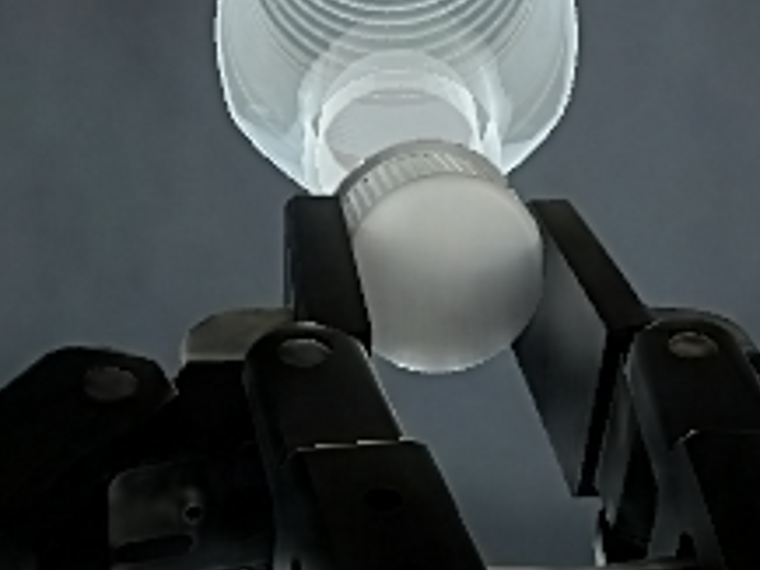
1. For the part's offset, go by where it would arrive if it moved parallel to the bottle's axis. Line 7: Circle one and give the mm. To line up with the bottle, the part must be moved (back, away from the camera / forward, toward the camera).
Forward, toward the camera, 8.2 mm
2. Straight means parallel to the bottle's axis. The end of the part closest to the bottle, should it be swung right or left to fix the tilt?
It should be swung right.
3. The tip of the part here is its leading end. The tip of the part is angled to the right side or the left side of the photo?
It is angled to the left side.
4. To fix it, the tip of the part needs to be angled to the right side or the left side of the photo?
It needs to be angled to the right side.
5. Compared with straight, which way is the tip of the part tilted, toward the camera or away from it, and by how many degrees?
Away from the camera, 13°
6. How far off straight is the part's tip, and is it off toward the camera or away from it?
13°, away from the camera
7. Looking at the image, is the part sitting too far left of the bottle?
No
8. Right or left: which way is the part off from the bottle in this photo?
It's off to the right.
